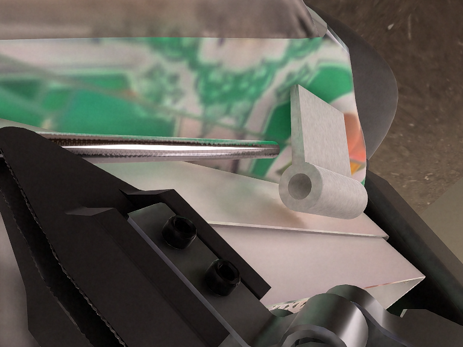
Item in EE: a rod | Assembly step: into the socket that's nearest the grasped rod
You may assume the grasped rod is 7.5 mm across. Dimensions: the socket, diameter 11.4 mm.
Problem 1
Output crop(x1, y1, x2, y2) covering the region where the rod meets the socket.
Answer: crop(230, 60, 400, 230)
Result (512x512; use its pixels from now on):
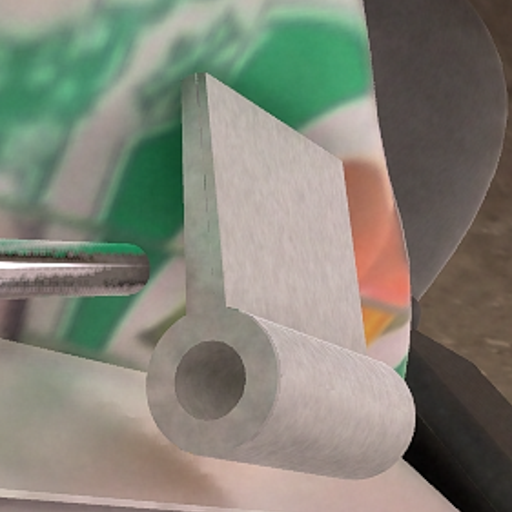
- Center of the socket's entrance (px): (209, 380)
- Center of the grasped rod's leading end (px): (127, 269)
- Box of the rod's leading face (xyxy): [105, 244, 150, 294]
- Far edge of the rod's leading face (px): (106, 263)
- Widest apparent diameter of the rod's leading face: 51 px
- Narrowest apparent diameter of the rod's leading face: 44 px
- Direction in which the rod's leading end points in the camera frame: [0.58, -0.05, 0.81]
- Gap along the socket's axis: 3.6 mm
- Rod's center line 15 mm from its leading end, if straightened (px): (66, 247)
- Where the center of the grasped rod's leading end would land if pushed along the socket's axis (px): (141, 274)
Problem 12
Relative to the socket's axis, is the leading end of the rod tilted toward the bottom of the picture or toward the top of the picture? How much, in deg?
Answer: Up, 10°
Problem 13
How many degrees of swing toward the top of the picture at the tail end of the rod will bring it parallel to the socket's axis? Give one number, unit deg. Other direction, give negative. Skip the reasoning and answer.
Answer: 10
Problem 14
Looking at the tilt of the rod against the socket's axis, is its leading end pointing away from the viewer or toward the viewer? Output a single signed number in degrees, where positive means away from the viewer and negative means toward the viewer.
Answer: 8
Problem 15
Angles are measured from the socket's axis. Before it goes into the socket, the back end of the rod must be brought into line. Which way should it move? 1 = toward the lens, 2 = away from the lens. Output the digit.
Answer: 2
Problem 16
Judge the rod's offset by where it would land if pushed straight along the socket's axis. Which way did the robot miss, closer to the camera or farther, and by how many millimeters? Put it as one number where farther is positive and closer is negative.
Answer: +16.9 mm
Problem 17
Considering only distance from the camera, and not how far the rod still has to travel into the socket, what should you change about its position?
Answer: Move it closer to the camera
